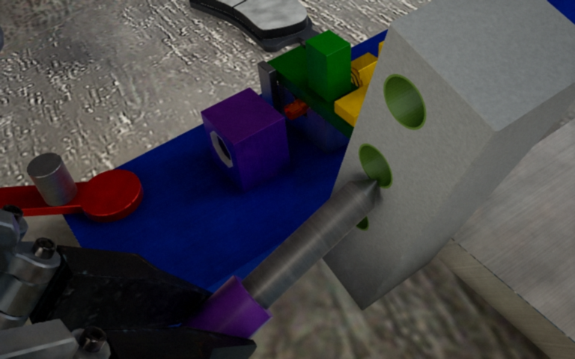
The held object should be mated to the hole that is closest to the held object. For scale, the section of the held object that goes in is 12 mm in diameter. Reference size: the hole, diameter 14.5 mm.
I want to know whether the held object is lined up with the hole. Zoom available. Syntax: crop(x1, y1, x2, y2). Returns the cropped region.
crop(270, 110, 430, 270)
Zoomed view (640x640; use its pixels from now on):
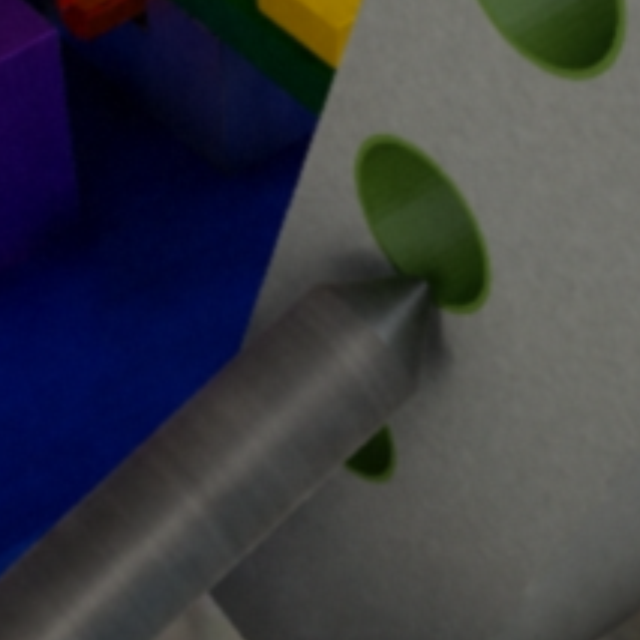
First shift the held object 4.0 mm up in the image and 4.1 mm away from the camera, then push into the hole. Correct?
No. That move goes the wrong way. Swing the held object's back end 11° up in the image and 17° toward the camera, pivoting on its leading end. Move the held object 4.0 mm up in the image and 4.1 mm toward the camera. Then guide it straight in.
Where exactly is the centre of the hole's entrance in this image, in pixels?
[421, 225]
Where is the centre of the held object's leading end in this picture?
[423, 283]
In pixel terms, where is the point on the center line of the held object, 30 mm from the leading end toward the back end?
[149, 541]
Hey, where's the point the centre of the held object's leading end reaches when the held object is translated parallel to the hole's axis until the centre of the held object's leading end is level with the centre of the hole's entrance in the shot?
[427, 280]
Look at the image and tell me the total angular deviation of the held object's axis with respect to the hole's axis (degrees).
21°
